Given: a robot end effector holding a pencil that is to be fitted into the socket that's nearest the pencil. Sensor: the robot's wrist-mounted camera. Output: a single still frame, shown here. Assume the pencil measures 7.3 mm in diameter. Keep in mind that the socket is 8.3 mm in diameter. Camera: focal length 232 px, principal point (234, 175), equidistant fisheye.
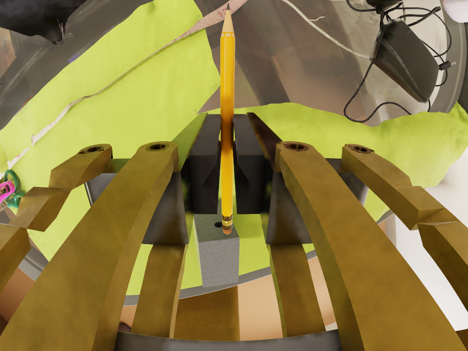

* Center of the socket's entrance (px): (219, 224)
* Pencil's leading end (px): (227, 232)
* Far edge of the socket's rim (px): (219, 221)
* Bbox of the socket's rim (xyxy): [214, 221, 224, 227]
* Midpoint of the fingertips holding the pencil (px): (227, 132)
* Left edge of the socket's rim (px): (214, 224)
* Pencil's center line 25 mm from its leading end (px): (227, 205)
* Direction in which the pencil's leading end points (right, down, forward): [-0.01, 0.87, 0.50]
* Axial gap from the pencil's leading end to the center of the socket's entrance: 7.4 mm
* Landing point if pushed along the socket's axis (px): (227, 240)
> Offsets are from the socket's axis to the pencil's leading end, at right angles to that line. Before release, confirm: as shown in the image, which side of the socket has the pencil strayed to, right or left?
Right
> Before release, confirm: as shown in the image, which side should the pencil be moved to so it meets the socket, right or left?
Left
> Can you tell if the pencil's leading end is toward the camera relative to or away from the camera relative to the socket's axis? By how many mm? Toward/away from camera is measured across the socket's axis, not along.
21.7 mm toward
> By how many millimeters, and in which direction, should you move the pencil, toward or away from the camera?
21.7 mm away from the camera
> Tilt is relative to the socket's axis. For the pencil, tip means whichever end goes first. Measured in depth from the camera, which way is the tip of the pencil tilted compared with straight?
Away from the camera
